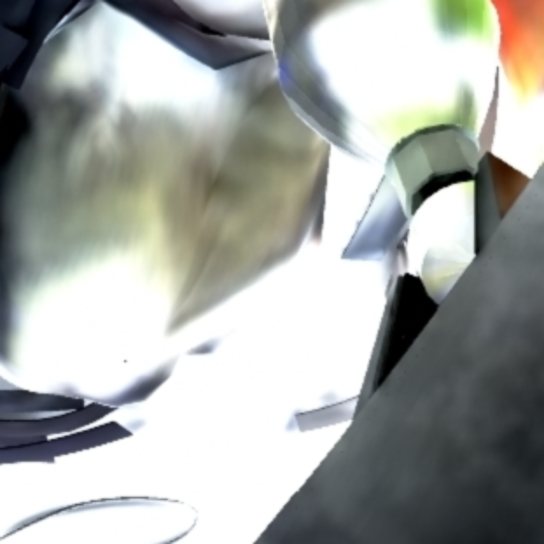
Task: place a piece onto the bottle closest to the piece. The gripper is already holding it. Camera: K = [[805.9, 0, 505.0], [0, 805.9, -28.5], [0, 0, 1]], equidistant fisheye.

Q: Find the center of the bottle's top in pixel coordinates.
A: (448, 197)
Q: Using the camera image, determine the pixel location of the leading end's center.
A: (464, 229)
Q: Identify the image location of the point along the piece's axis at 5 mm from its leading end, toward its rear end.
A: (469, 239)
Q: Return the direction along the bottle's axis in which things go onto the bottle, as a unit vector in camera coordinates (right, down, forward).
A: [-0.36, -0.56, 0.75]
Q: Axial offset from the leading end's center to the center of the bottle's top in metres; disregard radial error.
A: 0.0108 m
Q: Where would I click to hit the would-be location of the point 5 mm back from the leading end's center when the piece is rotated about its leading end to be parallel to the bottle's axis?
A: (471, 245)
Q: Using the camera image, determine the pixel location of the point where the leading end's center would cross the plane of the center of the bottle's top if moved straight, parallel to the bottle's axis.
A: (450, 196)
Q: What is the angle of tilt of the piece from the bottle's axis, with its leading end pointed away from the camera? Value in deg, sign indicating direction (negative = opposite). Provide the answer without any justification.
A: 22
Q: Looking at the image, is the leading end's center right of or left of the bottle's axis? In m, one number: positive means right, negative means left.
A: 0.0005
